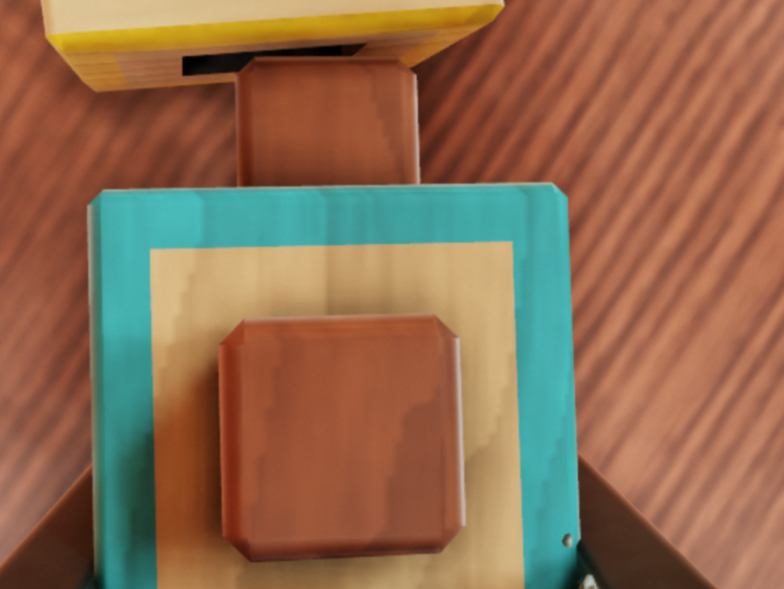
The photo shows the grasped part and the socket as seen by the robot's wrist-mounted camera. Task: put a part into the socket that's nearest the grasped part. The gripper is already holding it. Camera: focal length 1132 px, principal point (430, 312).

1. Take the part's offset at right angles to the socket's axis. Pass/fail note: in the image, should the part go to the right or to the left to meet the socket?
To the left

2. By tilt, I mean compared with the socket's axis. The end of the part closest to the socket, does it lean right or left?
It leans right.

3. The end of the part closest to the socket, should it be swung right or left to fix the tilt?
It should be swung left.

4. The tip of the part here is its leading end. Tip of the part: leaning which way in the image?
Right

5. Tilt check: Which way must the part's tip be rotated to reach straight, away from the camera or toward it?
The tip must be rotated 9° toward the camera.

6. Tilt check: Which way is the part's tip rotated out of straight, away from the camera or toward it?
The tip is rotated 9° away from the camera.

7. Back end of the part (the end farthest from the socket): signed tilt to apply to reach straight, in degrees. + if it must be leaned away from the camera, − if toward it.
9°

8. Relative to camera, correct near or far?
Far

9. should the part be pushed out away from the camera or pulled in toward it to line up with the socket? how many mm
pushed out away from the camera, 3.0 mm

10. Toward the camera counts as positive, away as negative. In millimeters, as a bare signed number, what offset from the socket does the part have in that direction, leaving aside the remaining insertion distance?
3.0
